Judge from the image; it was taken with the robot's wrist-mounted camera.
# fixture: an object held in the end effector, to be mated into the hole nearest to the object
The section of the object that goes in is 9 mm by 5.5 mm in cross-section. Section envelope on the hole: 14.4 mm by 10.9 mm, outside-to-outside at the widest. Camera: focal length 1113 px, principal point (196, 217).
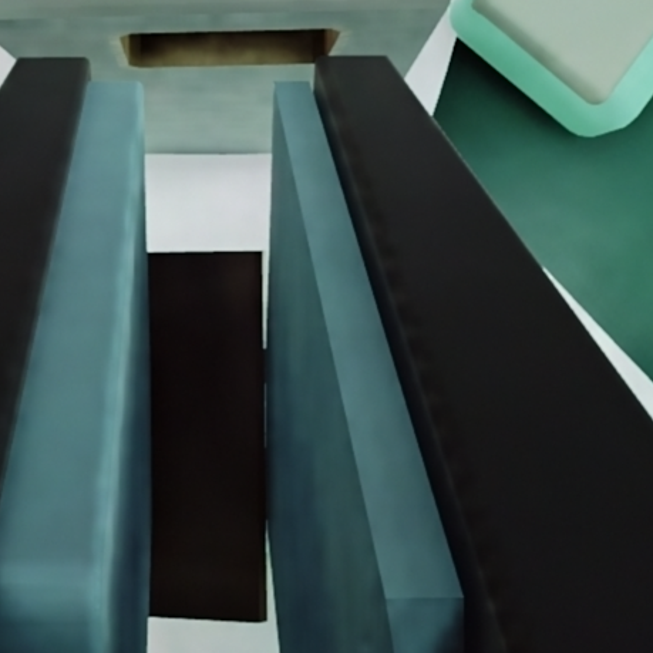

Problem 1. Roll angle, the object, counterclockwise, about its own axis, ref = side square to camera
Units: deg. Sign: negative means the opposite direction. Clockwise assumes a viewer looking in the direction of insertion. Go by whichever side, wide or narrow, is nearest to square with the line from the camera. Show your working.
Across its leading end, its midline runs from (133, 251) to (266, 250)
Square to the camera, that would run from (131, 251) to (266, 250)
So it's rolled about 11° counterclockwise
So: 11
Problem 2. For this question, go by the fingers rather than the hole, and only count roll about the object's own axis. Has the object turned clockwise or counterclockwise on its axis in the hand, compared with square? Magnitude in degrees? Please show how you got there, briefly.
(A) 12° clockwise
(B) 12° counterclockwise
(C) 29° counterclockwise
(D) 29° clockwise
Across its leading end, its midline runs from (133, 251) to (266, 250)
Square in the fingers, that would run from (131, 251) to (266, 250)
So it's rolled about 12° counterclockwise
So: B
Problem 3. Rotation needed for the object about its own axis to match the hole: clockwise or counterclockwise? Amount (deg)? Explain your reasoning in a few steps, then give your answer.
Across its leading end, its midline runs from (133, 251) to (266, 250)
Matched to the hole, that would run from (131, 251) to (267, 250)
So it's rolled about 7° counterclockwise
So: clockwise, 7°
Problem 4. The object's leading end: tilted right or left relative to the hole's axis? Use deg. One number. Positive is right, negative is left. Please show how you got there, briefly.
Leading end at (199, 250)
20 mm back along its center line: (202, 561)
If it were straight, that would be at (201, 563)
The difference has a component of 0.7 px right
At about 15.58 px/mm, that's 0.7 / 15.58 = 0.0 mm
Its rear end leans asin(0.0 / 20) = 0° that way
So: 0
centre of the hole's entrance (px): (227, 49)
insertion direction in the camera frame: [-0.01, -1.00, 0.06]
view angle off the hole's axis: 78°
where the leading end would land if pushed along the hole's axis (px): (197, 48)
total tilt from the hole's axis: 2°
